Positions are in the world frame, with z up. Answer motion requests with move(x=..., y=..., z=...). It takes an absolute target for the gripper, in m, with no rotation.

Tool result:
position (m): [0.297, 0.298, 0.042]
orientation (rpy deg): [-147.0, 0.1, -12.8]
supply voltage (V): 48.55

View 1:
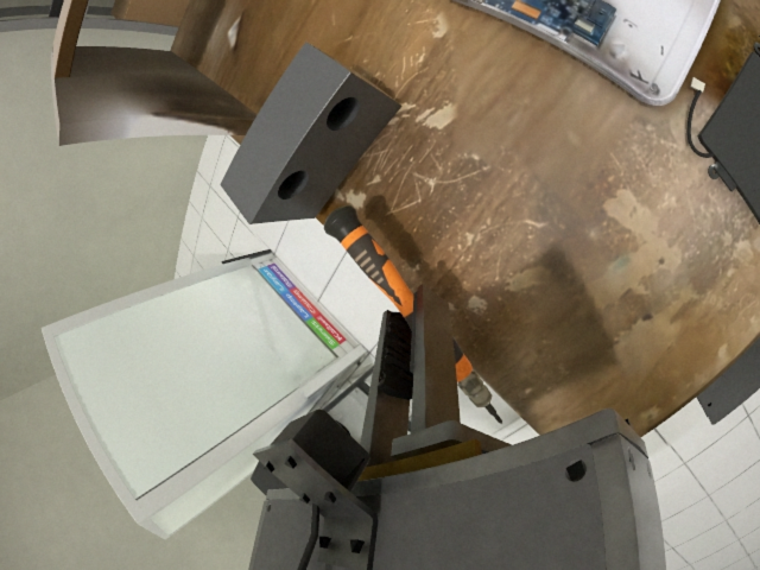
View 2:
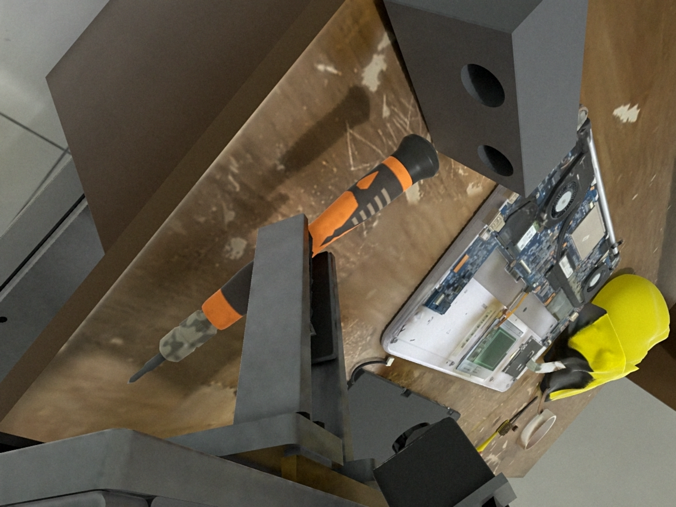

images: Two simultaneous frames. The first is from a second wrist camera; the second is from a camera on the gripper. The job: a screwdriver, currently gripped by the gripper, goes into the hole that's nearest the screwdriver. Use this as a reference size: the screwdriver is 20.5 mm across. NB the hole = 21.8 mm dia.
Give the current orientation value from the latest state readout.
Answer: [-147.0, 0.1, -12.8]

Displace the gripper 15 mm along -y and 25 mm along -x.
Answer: move(x=0.272, y=0.283, z=0.042)
